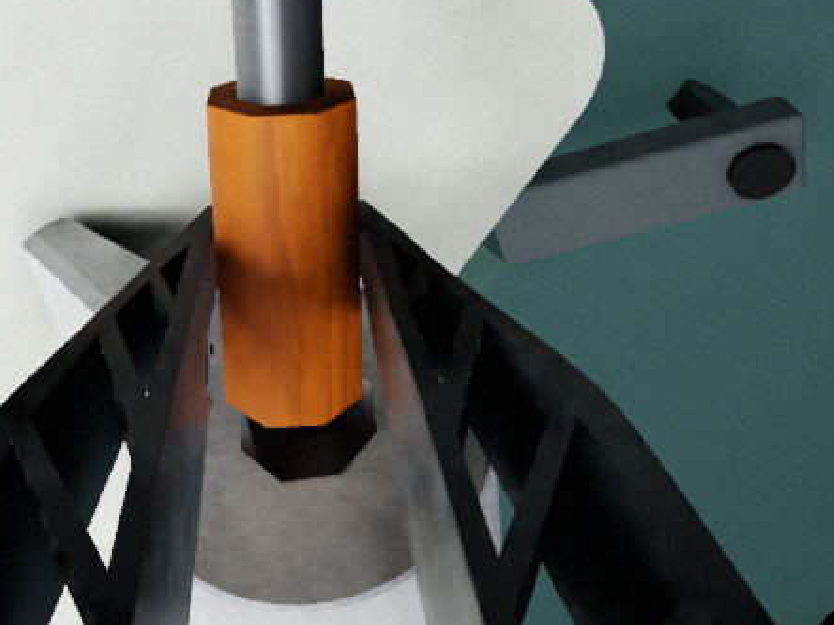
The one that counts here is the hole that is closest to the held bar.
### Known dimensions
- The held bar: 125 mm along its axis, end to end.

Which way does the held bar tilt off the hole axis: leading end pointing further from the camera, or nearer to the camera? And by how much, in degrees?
14° nearer

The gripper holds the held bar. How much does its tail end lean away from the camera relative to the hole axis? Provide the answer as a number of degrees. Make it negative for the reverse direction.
14

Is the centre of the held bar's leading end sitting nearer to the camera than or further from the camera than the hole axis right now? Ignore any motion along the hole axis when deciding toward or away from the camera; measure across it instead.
Nearer

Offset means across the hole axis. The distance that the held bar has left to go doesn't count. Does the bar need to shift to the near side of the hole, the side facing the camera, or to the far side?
far

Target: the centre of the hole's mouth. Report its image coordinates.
[307, 415]

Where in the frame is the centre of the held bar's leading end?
[293, 383]

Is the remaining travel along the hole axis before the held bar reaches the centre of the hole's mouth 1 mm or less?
No

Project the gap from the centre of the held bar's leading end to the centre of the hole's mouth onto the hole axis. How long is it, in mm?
15 mm

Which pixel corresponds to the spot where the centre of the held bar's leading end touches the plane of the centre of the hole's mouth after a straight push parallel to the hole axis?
[311, 456]

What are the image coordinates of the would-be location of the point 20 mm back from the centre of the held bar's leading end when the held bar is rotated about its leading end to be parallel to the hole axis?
[265, 268]
